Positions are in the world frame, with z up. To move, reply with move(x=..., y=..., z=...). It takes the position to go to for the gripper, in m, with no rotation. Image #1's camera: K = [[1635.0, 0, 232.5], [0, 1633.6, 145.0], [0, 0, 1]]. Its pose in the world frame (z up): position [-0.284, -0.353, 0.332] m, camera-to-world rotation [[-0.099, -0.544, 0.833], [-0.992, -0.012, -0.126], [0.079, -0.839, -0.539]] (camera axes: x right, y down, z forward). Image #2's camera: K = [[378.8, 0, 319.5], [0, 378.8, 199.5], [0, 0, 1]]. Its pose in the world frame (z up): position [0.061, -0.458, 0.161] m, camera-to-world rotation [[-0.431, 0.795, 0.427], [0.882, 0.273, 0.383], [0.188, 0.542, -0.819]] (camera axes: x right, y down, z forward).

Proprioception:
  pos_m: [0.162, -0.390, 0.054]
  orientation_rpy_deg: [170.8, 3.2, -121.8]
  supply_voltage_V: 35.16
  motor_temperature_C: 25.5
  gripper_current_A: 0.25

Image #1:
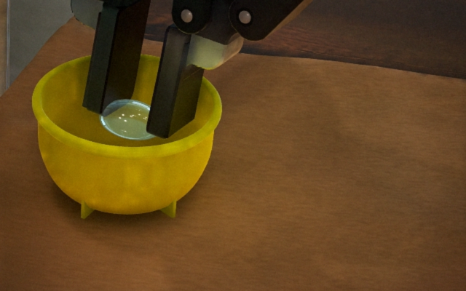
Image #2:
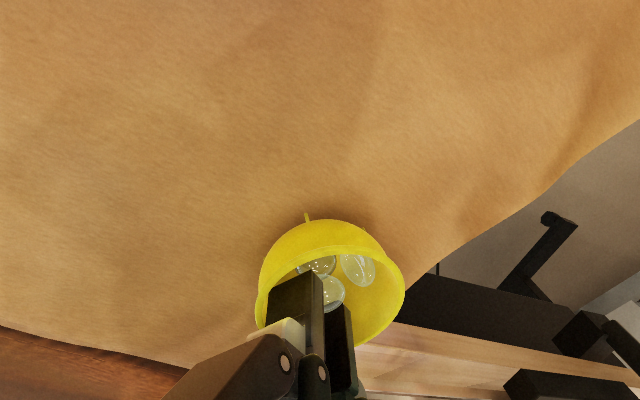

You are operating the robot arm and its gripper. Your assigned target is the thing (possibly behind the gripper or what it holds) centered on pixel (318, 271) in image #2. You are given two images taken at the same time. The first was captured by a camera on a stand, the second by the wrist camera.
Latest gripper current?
0.25 A
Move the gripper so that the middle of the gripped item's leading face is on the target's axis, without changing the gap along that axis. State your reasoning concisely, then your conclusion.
Now at [0.162, -0.390, 0.054]
Move by [-0.001, 0.001, 0.000]
x: 0.162 - 0.001 = 0.161
y: -0.390 + 0.001 = -0.389
z: 0.054 + 0.000 = 0.054
Answer: move(x=0.161, y=-0.389, z=0.054)
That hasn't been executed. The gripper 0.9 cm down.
move(x=0.162, y=-0.390, z=0.045)
